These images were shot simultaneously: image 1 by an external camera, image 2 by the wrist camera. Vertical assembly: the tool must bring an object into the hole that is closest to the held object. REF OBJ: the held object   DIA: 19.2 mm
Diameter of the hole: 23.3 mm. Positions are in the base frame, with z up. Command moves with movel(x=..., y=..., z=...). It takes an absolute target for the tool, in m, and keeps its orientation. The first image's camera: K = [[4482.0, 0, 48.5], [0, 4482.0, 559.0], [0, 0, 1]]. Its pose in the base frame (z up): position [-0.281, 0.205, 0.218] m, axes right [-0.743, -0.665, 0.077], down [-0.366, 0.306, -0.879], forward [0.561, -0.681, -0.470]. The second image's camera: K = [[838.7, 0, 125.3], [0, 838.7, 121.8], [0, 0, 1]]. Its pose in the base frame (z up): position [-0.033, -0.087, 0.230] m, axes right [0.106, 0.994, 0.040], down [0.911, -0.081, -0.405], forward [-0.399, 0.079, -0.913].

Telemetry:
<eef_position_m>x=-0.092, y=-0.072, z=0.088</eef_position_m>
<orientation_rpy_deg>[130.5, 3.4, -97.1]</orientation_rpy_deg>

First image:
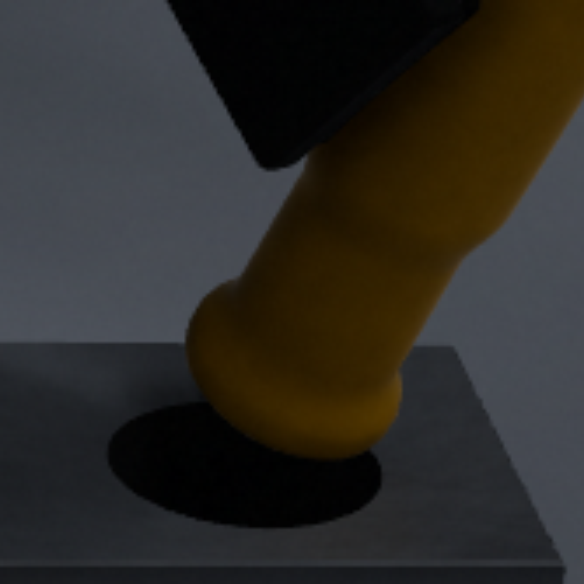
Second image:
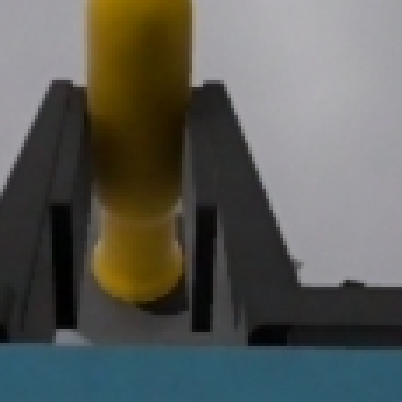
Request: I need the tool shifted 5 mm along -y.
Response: movel(x=-0.092, y=-0.077, z=0.088)
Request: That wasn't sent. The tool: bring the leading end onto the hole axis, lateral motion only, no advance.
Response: movel(x=-0.094, y=-0.066, z=0.088)
